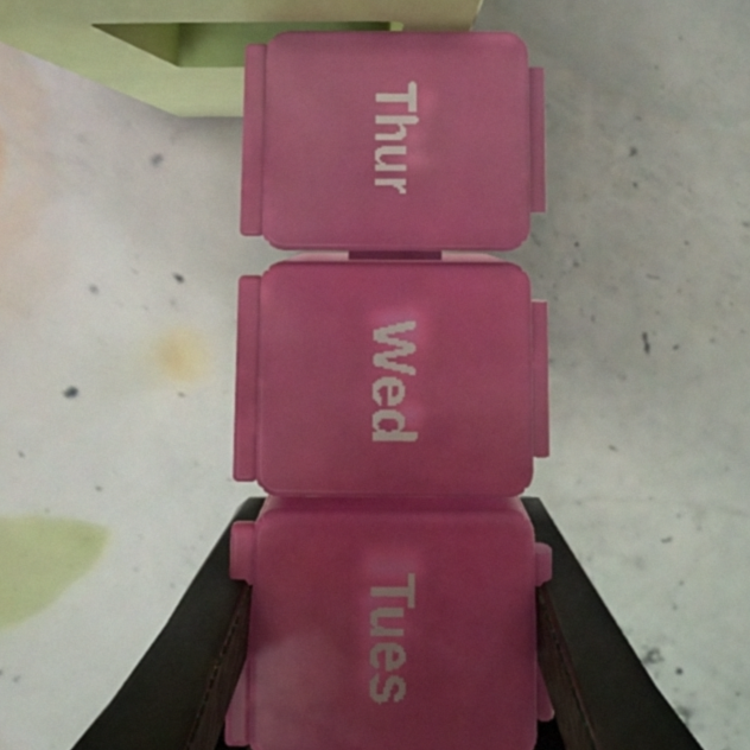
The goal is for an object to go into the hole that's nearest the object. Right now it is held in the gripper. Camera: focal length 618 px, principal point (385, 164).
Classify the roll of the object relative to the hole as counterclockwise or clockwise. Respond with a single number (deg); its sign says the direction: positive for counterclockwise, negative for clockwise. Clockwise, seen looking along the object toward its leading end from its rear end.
-1
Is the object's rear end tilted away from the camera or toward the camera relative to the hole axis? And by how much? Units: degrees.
Toward, 1°
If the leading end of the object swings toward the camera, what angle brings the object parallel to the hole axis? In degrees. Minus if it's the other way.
1
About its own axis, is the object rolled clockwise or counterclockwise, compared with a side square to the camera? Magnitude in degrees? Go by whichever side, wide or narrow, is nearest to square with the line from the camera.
Clockwise, 1°
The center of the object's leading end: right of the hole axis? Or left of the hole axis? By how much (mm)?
Right, 18.5 mm
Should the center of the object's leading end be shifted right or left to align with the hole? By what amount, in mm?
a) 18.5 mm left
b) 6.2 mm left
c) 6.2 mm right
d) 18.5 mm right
a
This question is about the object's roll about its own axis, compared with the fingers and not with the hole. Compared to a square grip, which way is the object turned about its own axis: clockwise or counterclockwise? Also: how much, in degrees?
0°
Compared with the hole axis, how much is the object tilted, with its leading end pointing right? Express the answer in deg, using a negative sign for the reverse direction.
0
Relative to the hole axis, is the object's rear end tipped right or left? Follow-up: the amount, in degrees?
0°
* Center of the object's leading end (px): (396, 53)
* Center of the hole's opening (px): (265, 47)
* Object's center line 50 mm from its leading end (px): (395, 414)
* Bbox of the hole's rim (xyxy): [91, 21, 401, 67]
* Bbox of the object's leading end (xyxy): [267, 28, 526, 72]
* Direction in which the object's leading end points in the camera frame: [0.00, -1.00, 0.09]
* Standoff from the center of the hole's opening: 0.5 mm
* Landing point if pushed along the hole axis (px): (396, 49)
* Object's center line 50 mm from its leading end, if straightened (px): (396, 411)
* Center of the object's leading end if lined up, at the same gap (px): (265, 50)
